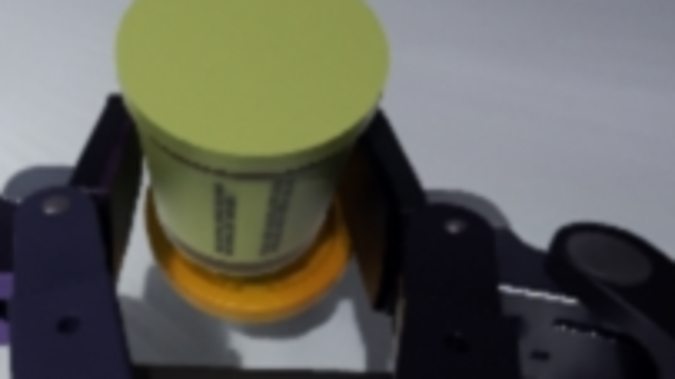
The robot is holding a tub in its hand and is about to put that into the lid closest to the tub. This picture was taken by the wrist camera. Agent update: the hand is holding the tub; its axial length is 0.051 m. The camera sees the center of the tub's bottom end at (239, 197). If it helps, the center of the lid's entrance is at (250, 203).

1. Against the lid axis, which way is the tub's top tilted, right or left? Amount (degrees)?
Right, 1 deg
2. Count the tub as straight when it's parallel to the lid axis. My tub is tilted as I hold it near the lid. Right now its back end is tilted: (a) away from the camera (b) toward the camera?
a
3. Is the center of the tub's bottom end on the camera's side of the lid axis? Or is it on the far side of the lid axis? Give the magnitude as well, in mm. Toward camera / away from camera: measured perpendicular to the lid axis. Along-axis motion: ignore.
Camera's side, 3.2 mm
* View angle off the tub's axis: 30 deg
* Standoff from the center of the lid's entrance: 8.2 mm
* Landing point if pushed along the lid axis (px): (239, 215)
